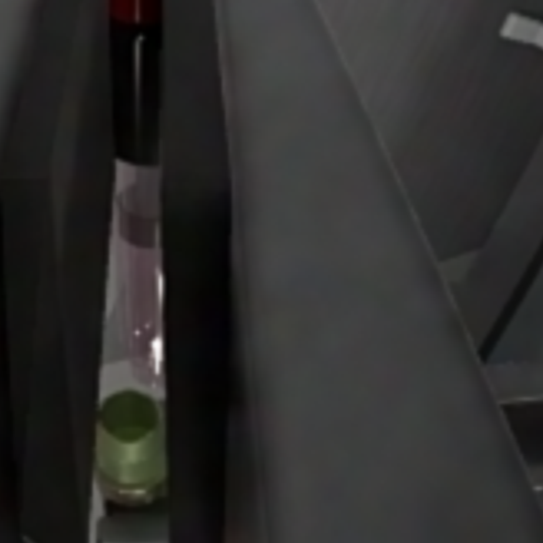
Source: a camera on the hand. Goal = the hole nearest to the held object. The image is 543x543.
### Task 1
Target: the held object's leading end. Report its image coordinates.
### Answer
(156, 368)

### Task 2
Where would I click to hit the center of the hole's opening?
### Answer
(128, 415)

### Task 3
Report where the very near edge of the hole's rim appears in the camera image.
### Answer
(130, 440)

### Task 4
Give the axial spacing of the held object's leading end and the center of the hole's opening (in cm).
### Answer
1.67

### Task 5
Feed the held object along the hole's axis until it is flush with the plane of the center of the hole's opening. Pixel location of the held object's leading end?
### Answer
(158, 442)

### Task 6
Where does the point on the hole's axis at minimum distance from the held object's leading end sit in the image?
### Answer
(123, 340)

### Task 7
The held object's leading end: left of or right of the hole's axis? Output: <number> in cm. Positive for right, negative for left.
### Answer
0.34

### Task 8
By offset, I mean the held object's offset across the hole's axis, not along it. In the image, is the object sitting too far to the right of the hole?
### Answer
Yes

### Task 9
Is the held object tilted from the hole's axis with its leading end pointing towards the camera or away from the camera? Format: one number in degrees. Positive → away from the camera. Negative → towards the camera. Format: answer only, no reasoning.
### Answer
-12

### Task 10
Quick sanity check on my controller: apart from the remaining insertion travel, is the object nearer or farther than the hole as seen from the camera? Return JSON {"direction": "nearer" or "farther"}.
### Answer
{"direction": "nearer"}

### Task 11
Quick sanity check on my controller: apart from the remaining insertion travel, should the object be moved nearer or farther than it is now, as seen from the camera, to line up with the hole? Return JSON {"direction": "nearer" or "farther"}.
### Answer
{"direction": "farther"}
